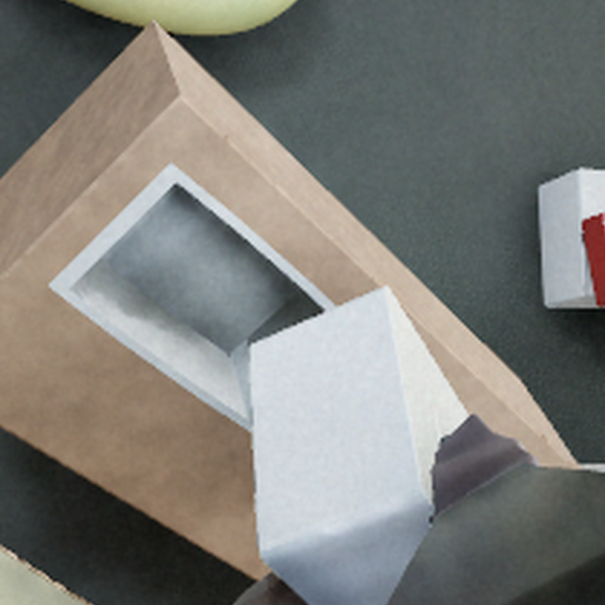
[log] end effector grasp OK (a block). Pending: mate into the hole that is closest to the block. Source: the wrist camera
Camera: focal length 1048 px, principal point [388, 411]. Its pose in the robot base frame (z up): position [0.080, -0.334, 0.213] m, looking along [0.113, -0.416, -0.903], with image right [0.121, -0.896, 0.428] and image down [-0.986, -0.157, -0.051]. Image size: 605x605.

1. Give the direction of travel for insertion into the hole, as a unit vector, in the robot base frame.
[0.62, 0.02, -0.79]
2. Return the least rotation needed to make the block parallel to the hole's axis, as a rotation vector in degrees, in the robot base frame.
[3, 13, 3]
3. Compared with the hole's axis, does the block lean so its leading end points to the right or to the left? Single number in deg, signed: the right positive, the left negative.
11
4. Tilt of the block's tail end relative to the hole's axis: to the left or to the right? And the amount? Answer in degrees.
left, 11°
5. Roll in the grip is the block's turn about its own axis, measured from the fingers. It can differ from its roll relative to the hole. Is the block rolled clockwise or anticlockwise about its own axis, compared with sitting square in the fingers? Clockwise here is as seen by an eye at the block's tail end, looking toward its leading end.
clockwise
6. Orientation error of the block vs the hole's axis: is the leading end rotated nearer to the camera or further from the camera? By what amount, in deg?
nearer, 8°
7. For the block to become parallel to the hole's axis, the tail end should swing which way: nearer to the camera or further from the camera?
nearer
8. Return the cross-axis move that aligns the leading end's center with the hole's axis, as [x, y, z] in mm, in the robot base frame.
[-5.2, 18.3, -3.7]
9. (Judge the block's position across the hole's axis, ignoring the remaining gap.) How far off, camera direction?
5.8 mm too far from the camera.
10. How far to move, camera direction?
5.8 mm toward the camera.
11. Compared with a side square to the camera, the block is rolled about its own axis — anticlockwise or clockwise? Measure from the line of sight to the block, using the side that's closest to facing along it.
anticlockwise
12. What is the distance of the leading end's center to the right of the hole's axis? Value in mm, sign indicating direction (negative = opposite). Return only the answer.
18.5
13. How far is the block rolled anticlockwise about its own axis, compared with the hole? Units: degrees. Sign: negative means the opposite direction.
-13
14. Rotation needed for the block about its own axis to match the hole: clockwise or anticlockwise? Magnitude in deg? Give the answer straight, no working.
anticlockwise, 13°
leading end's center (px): [372, 391]
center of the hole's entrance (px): [215, 311]
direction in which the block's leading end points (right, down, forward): [-0.12, -0.73, 0.68]
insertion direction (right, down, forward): [-0.28, -0.57, 0.77]
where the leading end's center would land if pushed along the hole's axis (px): [328, 299]
